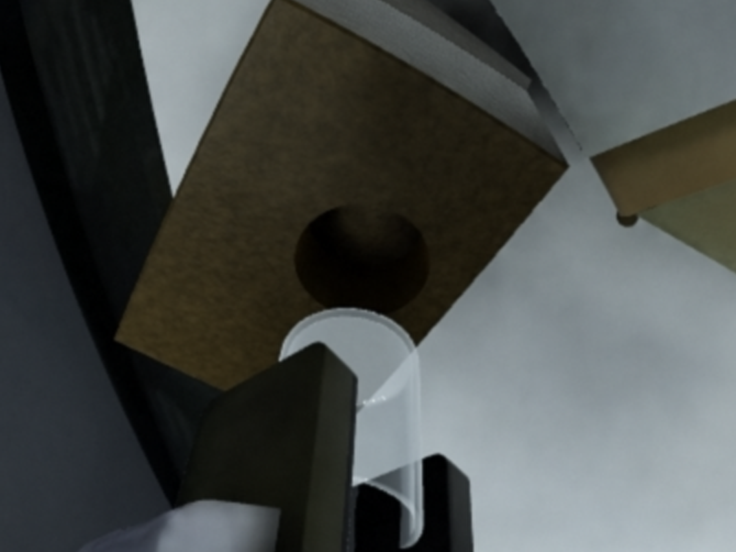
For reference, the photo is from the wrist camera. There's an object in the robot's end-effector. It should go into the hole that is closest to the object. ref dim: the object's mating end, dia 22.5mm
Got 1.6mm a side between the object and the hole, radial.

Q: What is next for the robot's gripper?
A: Shift the object 2.1 mm toward the camera. Then slide it straight in.
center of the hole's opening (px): (361, 263)
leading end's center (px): (350, 358)
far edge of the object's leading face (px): (345, 404)
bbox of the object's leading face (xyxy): [282, 305, 418, 404]
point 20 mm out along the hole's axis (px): (355, 332)
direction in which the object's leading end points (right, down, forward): [0.09, -0.61, 0.78]
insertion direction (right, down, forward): [0.09, -0.60, 0.79]
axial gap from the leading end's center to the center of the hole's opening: 24.2 mm
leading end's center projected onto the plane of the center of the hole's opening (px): (358, 272)
